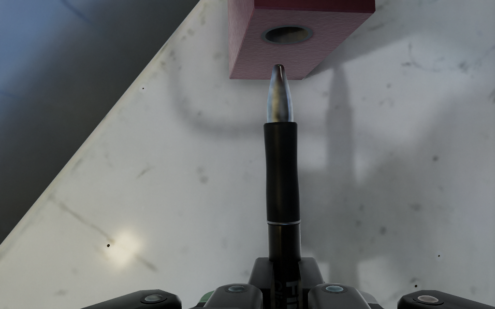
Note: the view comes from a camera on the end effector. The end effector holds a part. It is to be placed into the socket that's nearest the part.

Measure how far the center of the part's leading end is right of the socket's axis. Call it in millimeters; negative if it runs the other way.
-3
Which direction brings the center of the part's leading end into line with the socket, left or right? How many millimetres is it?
3 mm right
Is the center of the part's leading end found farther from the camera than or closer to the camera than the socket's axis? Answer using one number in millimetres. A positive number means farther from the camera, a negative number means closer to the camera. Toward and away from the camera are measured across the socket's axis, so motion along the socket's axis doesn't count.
4
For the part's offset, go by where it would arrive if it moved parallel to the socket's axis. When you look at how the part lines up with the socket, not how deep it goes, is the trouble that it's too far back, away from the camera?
Yes
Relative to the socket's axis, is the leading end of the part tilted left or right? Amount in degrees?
1 deg left
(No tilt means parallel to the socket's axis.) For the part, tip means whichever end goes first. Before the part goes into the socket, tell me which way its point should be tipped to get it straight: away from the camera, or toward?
Away
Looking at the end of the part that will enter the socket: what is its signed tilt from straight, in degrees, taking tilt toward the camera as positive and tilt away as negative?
4°
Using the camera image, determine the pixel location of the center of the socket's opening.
[286, 35]
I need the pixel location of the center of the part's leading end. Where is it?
[278, 65]
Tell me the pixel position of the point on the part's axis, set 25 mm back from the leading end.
[281, 140]
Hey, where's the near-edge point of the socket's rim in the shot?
[286, 26]
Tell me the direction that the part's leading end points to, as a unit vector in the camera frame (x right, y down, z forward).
[-0.04, -1.00, -0.01]
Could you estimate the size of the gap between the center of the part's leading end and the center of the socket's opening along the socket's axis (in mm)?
8
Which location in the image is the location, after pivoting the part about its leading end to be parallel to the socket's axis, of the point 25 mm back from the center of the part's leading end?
[280, 140]
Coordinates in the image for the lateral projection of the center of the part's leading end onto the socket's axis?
[287, 60]
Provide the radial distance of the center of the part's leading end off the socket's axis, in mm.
5
